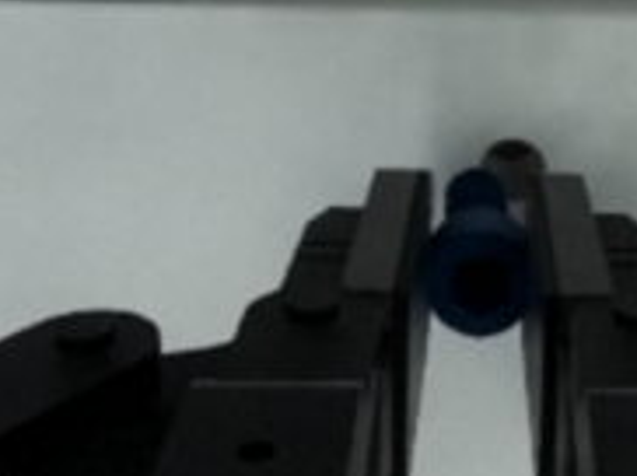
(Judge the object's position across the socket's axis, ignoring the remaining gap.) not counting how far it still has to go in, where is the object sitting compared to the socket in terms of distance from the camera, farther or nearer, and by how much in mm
farther, 2 mm
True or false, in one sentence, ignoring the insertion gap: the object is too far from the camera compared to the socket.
True, it is too far from the camera.
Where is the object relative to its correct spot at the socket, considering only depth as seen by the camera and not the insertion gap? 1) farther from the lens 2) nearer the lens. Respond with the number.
1
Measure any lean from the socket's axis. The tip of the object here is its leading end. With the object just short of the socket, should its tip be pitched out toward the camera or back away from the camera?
Out toward the camera
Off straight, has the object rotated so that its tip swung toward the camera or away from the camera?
Away from the camera
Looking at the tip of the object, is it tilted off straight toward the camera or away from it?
Away
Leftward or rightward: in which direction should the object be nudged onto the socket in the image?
Rightward
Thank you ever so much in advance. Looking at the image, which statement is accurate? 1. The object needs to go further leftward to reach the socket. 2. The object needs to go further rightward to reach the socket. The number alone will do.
2
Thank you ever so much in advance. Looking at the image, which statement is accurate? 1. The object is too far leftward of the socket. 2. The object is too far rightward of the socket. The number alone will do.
1
